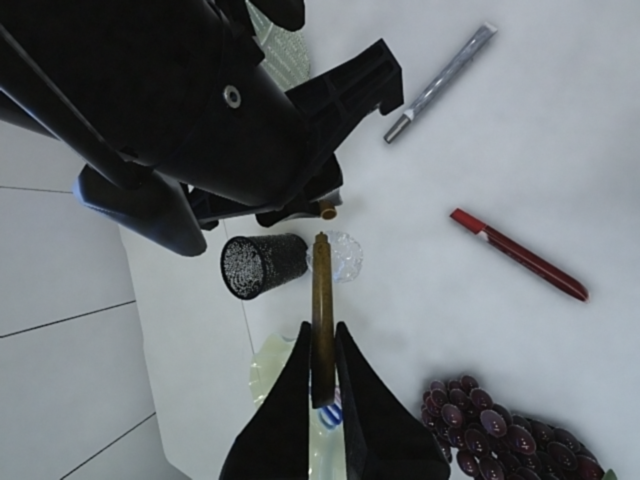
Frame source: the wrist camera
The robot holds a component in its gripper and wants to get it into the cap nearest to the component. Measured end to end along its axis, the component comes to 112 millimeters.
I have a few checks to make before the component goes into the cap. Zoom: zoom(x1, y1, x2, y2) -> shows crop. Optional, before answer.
zoom(280, 190, 380, 290)
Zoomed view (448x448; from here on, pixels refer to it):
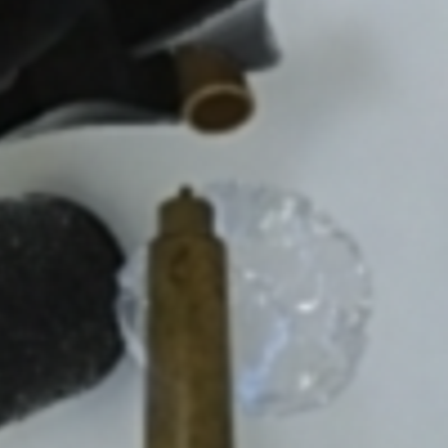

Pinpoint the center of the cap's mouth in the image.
(219, 111)

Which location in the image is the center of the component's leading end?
(186, 186)

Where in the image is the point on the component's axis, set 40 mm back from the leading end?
(188, 394)

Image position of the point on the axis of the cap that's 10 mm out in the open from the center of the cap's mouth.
(228, 150)

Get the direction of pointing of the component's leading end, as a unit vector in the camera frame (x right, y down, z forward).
[-0.01, -0.86, 0.51]

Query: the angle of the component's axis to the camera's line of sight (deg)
57.1°

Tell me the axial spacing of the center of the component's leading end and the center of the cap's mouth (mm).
17.1 mm

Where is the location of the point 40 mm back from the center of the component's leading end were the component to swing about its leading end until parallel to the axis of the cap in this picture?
(222, 385)

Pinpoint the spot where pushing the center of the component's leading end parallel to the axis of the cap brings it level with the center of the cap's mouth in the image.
(173, 117)

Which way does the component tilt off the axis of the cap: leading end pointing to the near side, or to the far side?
Near side

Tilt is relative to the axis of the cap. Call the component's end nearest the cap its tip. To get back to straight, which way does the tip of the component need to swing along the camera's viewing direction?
Away from the camera

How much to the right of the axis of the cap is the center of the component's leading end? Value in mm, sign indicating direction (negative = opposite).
-9.0

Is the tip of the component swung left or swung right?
It's swung right.
